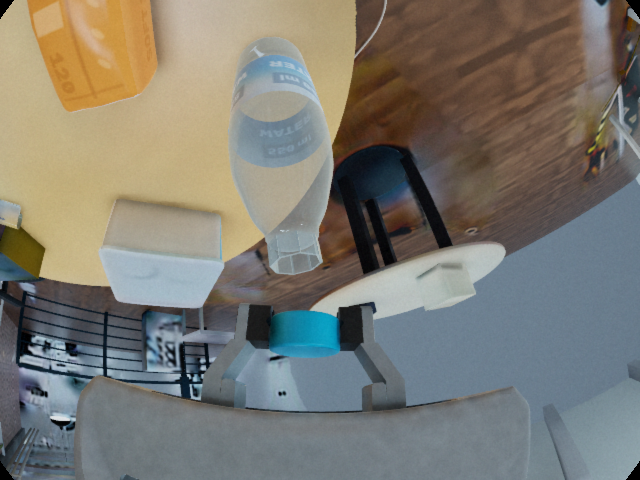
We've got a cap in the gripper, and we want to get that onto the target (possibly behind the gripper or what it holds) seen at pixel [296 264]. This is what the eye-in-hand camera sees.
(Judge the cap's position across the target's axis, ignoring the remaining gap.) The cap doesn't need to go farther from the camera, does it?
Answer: No, it doesn't.
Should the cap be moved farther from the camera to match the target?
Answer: No
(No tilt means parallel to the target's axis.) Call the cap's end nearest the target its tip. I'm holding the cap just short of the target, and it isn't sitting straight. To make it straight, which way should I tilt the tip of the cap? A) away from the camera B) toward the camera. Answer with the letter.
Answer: B
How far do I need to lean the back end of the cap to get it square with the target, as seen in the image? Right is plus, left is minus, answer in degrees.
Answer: 11.2°
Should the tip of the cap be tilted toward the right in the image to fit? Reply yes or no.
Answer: no
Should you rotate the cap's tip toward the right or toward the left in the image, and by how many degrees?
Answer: Toward the left, 11.2°
